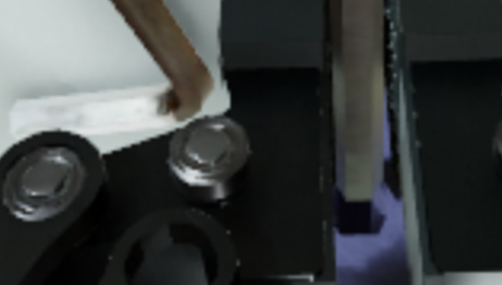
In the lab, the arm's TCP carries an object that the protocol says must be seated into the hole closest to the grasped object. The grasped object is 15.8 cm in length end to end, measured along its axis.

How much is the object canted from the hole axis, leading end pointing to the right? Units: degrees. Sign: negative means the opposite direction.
+2

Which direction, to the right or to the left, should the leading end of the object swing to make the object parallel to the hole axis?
Left

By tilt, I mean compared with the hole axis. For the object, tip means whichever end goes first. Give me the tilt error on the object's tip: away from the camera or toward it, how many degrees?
Toward the camera, 7°

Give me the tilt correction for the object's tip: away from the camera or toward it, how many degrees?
Away from the camera, 7°
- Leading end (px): [357, 182]
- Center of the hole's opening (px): [357, 200]
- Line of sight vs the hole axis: 23°
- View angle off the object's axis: 31°
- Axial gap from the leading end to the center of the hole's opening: 4.3 mm
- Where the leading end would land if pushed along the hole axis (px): [357, 199]
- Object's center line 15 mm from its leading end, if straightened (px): [361, 113]
